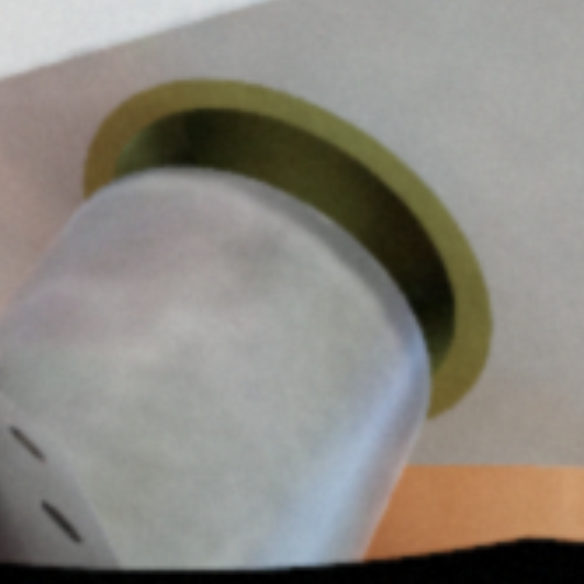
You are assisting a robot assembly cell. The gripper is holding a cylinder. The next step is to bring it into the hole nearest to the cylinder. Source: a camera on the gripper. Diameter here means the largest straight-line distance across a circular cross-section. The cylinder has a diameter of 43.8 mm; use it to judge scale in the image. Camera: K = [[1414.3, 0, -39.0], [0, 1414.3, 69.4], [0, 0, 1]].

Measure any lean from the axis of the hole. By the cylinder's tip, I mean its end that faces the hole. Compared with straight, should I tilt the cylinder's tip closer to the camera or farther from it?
Closer to the camera.
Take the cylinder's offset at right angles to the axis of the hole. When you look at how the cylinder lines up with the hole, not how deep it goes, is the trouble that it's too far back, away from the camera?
No
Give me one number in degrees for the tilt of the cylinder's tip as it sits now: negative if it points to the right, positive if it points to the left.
+2°
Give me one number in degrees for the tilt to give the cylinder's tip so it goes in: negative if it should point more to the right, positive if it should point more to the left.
-2°
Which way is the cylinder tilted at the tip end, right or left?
Left
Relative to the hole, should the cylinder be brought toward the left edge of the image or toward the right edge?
It should be brought toward the left edge.
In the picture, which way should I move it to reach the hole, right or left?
left
